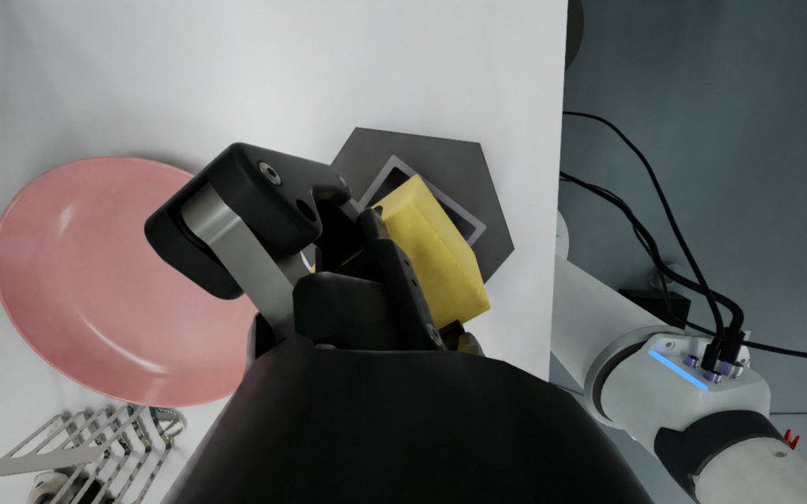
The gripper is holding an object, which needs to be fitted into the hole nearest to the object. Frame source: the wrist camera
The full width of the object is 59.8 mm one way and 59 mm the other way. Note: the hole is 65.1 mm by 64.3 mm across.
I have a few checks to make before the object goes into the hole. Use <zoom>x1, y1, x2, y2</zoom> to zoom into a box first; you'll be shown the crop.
<zoom>260, 110, 530, 380</zoom>
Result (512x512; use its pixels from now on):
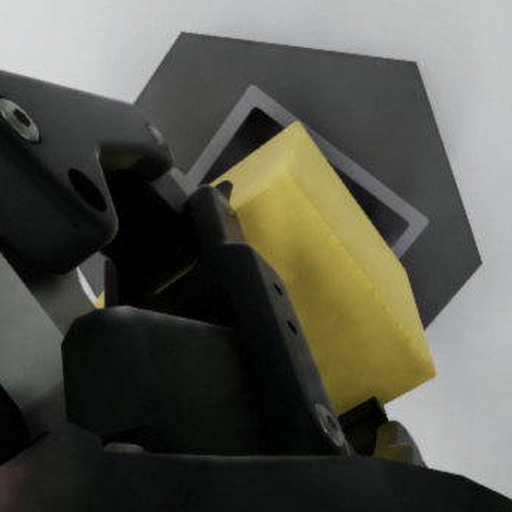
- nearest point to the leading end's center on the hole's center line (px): [278, 251]
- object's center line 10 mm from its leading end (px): [275, 261]
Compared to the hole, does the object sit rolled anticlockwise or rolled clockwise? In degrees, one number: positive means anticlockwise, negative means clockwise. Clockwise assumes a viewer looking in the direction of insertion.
-16
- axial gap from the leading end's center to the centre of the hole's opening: 7.8 mm
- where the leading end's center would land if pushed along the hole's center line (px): [275, 243]
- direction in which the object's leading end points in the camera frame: [0.07, -0.39, 0.92]
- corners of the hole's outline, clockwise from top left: [255, 105], [411, 223], [295, 365], [140, 265]
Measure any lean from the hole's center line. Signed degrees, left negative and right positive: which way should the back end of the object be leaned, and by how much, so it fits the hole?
+10°
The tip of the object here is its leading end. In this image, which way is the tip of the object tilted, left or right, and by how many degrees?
Right, 10 degrees
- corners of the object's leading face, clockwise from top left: [149, 228], [297, 118], [407, 271], [260, 360]
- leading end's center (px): [277, 249]
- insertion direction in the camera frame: [-0.08, -0.32, 0.94]
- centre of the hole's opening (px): [276, 244]
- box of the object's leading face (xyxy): [149, 118, 407, 360]
